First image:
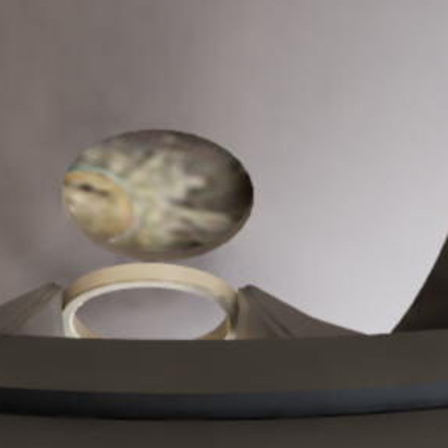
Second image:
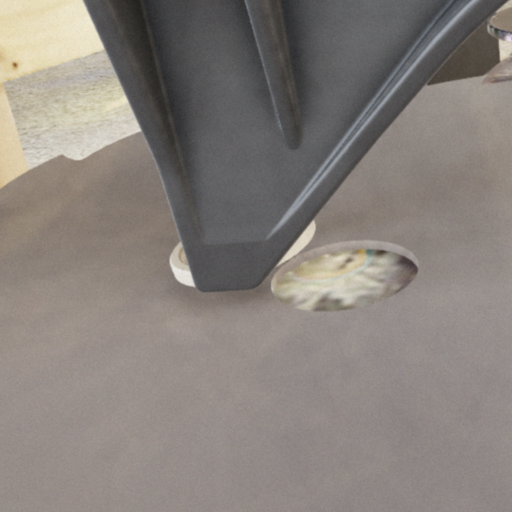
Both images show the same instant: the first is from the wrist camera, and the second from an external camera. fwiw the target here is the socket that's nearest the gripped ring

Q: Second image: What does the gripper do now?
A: Tilt the gripped ring's rear end 8° right, pivoting on its leading end. Move the gripped ring 19.0 mm right and 5.8 mm towards the camera. Then guide it straight in.
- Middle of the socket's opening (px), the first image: (157, 199)
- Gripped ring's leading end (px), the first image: (150, 309)
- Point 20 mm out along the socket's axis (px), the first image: (154, 296)
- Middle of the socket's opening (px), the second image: (344, 273)
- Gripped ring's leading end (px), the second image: (245, 248)
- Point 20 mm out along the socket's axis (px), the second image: (329, 183)
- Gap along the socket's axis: 7.1 mm
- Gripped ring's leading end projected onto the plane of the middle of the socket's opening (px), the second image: (251, 278)
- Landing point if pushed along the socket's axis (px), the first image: (151, 278)
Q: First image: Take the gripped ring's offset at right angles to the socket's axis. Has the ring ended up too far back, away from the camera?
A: Yes
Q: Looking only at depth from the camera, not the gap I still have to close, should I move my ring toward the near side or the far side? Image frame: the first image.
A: Toward the near side.
